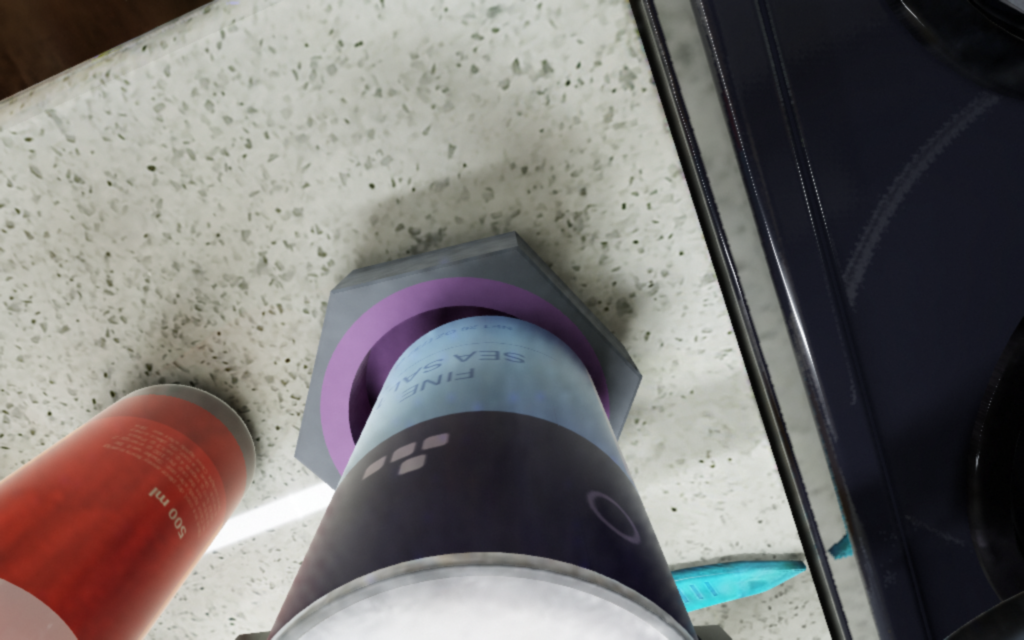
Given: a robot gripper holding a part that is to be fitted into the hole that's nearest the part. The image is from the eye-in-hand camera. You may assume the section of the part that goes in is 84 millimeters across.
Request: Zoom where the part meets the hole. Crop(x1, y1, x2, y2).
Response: crop(250, 50, 840, 640)
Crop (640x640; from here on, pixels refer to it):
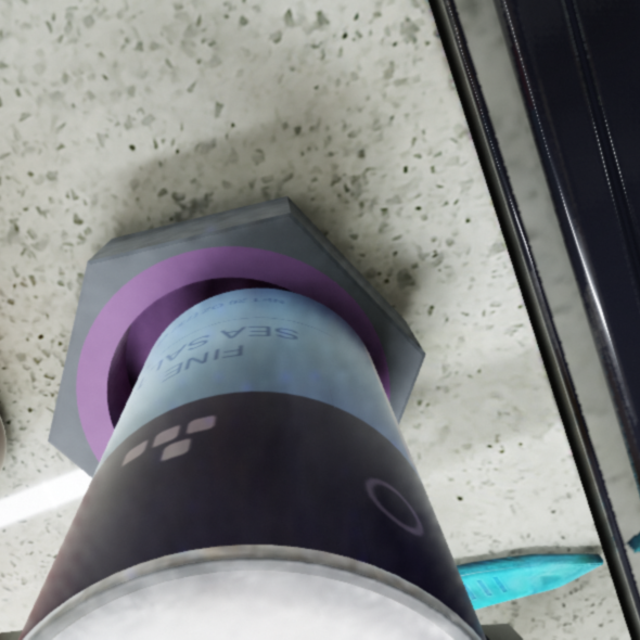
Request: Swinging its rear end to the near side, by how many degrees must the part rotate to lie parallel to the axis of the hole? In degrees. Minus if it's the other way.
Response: 0
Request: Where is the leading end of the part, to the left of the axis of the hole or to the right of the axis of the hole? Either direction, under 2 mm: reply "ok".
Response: right
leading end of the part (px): (259, 403)
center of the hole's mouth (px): (234, 399)
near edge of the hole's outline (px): (241, 277)
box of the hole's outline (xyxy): [106, 277, 359, 508]
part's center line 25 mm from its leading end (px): (259, 438)
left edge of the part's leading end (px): (138, 397)
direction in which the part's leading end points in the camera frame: [-0.03, -0.28, 0.96]
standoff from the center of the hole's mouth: 1.7 mm
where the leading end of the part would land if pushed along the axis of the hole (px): (260, 401)
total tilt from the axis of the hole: 1 deg
